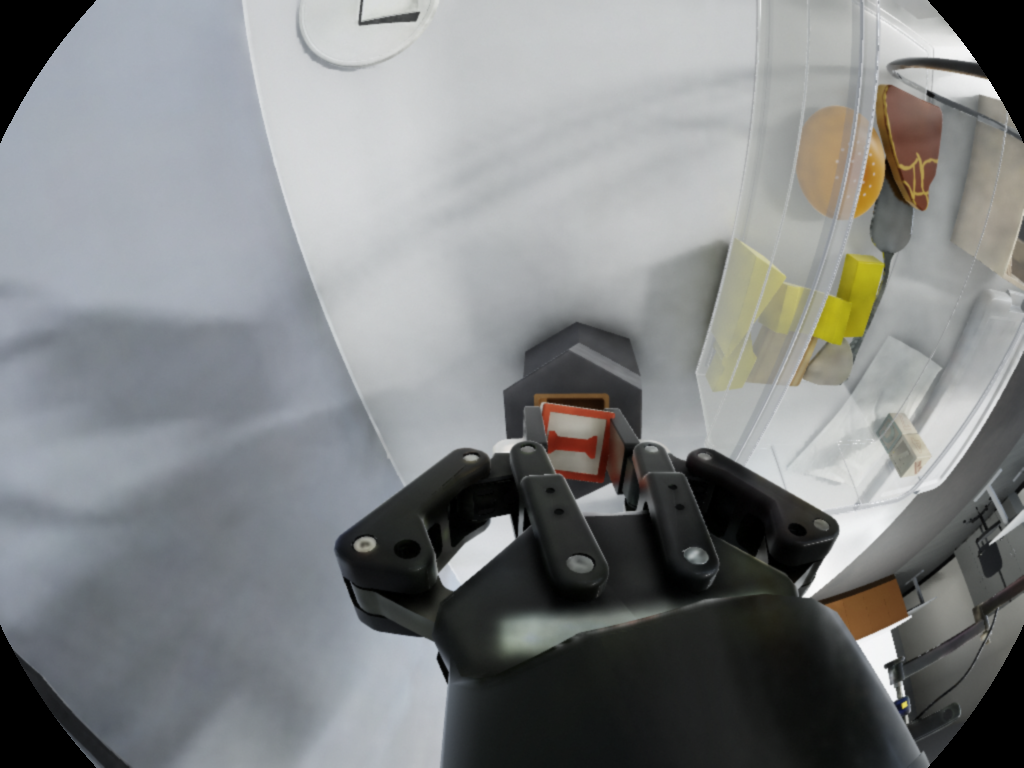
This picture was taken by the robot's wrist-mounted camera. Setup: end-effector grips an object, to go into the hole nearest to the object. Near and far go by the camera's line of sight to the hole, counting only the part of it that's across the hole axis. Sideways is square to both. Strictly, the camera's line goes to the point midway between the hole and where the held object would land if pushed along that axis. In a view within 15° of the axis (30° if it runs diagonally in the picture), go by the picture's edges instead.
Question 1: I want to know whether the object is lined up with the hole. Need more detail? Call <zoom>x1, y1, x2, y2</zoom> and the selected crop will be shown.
<zoom>520, 370, 650, 500</zoom>
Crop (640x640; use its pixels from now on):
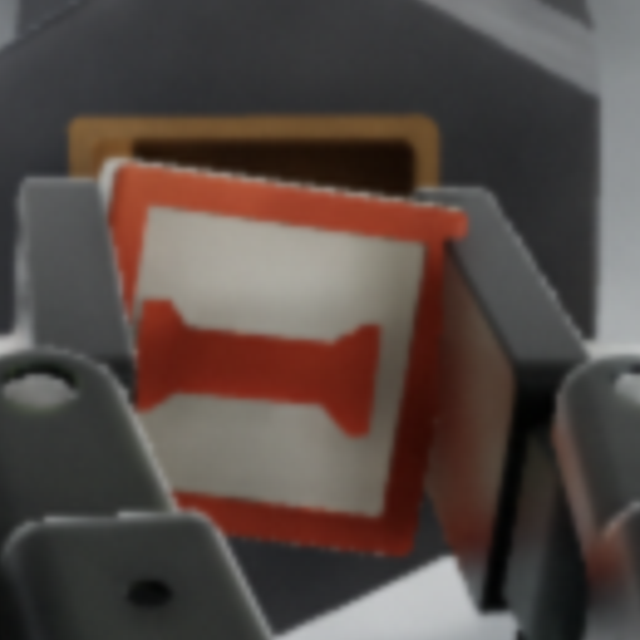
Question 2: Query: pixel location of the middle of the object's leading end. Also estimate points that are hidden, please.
[231, 328]
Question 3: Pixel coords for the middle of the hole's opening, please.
[254, 295]
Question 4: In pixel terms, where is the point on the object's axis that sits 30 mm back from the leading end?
[267, 357]
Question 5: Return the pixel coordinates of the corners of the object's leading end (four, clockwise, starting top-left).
[100, 156], [405, 199], [359, 497], [55, 456]
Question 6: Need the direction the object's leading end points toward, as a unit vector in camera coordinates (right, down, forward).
[0.04, 0.06, 1.00]
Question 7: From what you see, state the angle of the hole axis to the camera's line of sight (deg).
20 degrees
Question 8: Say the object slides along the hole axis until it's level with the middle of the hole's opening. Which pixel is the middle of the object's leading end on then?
[249, 296]
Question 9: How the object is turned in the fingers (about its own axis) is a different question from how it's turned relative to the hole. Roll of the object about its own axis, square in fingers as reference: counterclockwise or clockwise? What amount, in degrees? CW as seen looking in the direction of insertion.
clockwise, 7 degrees
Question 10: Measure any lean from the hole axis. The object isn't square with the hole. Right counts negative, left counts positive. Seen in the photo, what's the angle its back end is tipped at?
-7°
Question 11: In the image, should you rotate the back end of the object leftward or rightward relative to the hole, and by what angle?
Leftward, 7°
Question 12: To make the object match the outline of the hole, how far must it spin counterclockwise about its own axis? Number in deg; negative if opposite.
10
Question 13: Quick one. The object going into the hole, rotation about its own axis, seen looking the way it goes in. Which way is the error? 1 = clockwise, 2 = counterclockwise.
1
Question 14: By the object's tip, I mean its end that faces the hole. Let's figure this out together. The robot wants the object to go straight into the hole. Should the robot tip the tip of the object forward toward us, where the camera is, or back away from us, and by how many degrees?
Forward toward us, 20 degrees.
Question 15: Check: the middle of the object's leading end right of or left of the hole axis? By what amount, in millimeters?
left, 0.4 mm
